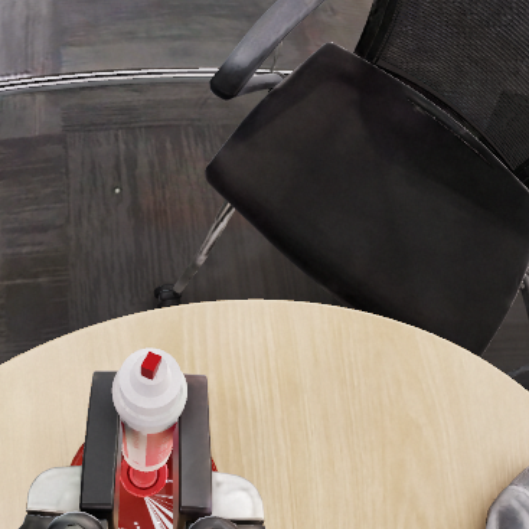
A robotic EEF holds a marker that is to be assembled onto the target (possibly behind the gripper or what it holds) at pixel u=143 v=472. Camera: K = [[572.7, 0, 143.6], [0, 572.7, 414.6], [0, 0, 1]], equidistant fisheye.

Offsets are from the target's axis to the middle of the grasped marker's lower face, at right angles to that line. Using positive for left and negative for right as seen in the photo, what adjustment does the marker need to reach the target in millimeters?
+1 mm

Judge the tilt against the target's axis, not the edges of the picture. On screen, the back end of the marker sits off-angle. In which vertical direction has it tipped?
Up

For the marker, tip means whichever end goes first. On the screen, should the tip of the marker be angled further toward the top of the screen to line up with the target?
Yes

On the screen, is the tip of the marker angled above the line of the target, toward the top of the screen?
No

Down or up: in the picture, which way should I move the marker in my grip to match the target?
down

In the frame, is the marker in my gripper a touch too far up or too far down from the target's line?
up
